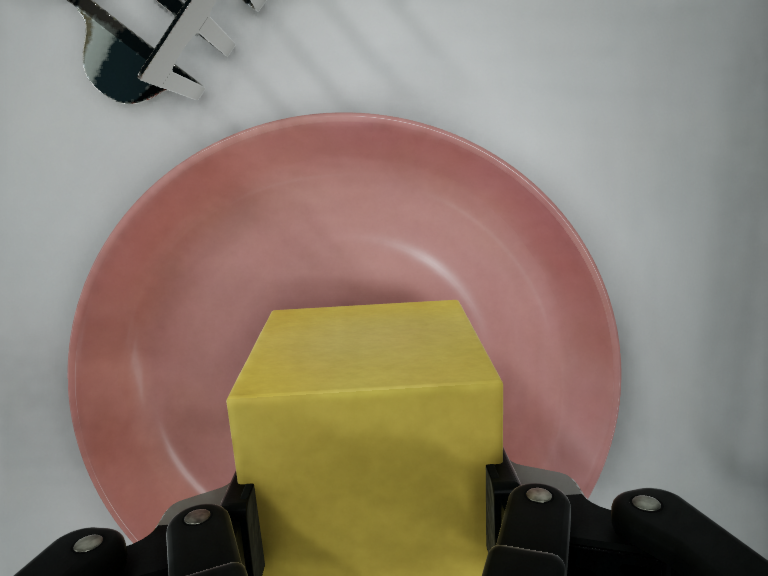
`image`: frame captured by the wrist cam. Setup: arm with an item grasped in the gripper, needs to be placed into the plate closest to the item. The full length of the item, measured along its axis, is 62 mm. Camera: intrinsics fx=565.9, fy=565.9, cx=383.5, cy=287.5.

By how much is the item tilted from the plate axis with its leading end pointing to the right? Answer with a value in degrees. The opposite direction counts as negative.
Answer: 0
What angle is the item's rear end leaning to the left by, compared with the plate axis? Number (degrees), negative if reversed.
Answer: 0
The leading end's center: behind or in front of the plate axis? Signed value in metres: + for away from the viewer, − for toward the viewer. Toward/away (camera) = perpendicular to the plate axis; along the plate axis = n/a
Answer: -0.009
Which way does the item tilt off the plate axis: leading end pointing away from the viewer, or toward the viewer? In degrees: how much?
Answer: Toward, 4 degrees
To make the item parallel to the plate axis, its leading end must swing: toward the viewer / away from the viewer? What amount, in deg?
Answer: Away, 4 degrees
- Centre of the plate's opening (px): [348, 399]
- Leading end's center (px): [370, 388]
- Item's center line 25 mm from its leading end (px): [371, 426]
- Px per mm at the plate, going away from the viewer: 2.6
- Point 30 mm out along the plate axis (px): [345, 438]
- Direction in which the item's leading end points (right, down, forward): [-0.03, -0.27, 0.96]
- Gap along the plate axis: 0.013 m
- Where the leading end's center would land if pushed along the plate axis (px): [370, 375]
